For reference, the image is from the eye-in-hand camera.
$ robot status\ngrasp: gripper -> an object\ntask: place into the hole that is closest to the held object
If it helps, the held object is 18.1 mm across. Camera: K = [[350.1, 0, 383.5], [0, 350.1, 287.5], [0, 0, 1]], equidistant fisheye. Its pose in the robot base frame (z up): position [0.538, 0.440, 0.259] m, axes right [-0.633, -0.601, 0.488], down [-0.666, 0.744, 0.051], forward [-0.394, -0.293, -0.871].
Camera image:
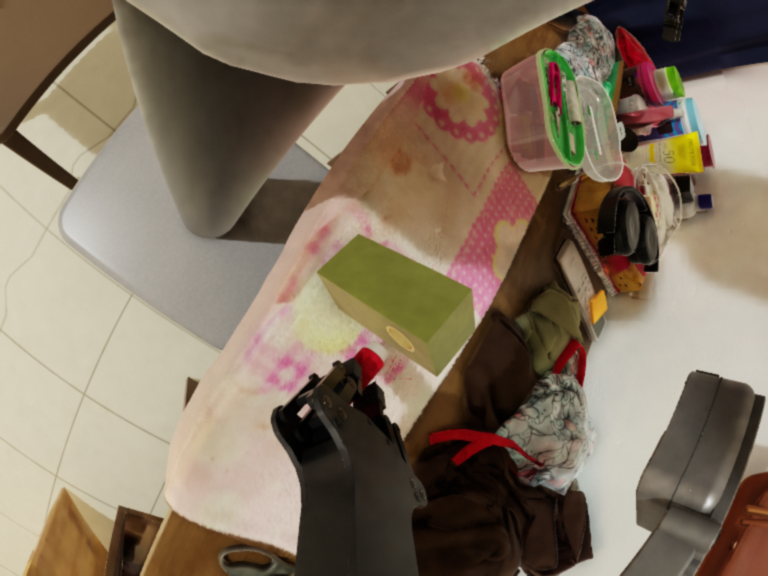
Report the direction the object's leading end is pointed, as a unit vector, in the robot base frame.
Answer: [-0.15, -0.98, -0.14]
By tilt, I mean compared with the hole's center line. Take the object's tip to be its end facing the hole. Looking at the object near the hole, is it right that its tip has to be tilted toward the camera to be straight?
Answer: Yes
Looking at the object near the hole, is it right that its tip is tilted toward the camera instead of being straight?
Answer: No
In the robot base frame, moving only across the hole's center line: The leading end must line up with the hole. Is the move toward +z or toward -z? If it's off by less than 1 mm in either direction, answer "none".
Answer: +z
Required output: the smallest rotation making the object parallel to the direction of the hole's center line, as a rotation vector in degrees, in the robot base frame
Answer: [-8, 1, 3]
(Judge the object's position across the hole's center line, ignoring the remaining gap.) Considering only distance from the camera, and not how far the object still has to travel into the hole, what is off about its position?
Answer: It is too far from the camera
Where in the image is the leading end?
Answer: [380, 348]
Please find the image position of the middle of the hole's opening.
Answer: [400, 339]
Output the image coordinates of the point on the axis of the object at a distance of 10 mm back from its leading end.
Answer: [370, 359]
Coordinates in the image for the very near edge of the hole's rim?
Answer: [403, 336]
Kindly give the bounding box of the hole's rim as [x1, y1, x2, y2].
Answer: [388, 328, 411, 349]
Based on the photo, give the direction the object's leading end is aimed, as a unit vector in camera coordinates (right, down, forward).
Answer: [0.61, -0.64, 0.47]
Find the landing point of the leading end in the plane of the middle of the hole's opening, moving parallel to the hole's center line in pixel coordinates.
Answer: [390, 337]
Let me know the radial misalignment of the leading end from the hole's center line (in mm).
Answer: 12.9
